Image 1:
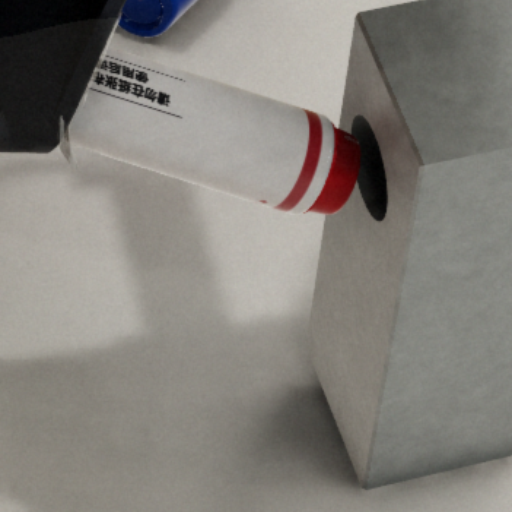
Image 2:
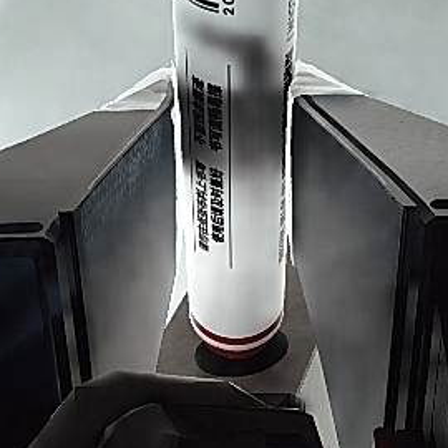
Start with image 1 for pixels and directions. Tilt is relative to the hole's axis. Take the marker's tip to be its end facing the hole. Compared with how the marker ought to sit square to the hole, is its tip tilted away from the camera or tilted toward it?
Away from the camera

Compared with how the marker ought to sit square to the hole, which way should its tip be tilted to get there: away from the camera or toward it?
Toward it

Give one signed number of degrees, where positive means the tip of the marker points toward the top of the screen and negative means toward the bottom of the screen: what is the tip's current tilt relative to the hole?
-27

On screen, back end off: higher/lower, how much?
Higher, 27°
